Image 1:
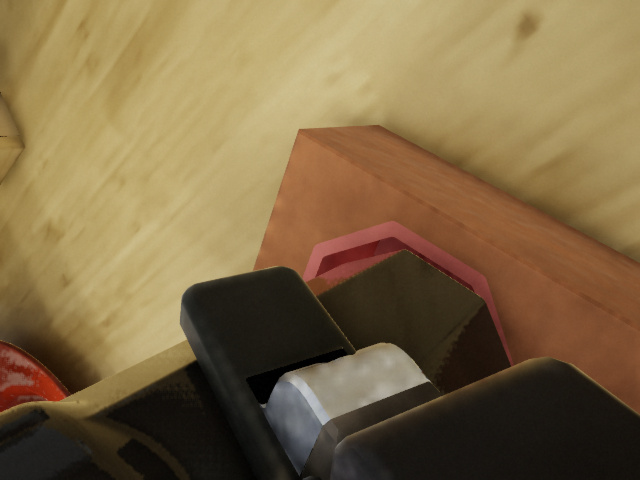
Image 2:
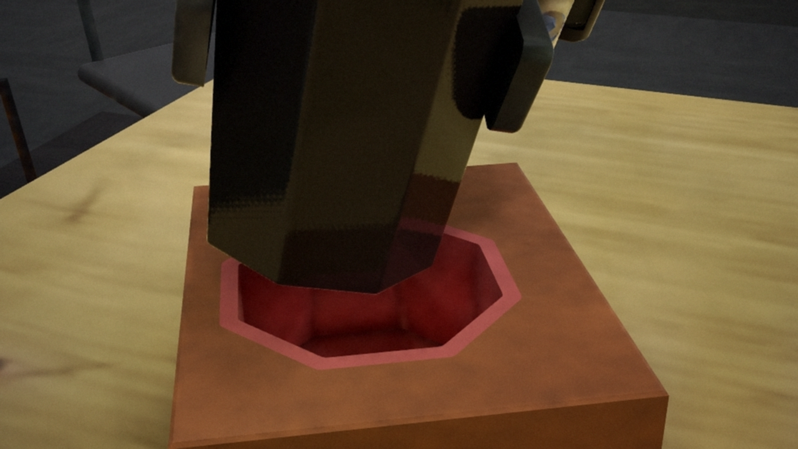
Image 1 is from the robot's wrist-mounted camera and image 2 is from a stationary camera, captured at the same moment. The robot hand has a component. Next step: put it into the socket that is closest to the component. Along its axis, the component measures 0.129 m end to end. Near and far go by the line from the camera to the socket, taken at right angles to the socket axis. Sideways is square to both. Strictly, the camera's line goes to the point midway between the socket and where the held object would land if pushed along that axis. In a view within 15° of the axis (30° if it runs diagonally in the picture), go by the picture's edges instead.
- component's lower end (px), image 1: [413, 348]
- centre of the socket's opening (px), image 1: [388, 348]
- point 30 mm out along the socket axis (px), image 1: [324, 391]
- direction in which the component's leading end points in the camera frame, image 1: [0.65, -0.36, 0.67]
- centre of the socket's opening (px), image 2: [366, 279]
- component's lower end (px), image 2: [318, 235]
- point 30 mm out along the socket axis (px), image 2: [362, 158]
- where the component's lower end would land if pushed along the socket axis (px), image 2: [320, 265]
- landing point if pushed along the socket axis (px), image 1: [427, 337]
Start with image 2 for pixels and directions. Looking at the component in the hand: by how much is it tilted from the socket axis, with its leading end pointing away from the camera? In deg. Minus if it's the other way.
-1
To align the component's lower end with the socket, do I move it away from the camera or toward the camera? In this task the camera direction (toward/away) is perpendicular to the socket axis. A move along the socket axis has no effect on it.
toward
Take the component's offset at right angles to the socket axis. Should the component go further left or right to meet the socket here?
right
